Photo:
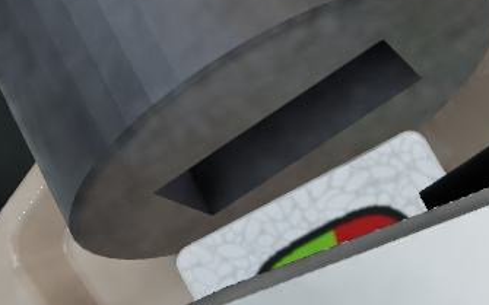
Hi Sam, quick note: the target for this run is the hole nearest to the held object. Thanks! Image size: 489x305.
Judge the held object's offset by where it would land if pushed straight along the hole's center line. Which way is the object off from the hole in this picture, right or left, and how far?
Left, 4.3 mm
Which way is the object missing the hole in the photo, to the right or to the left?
It's missing it to the left.
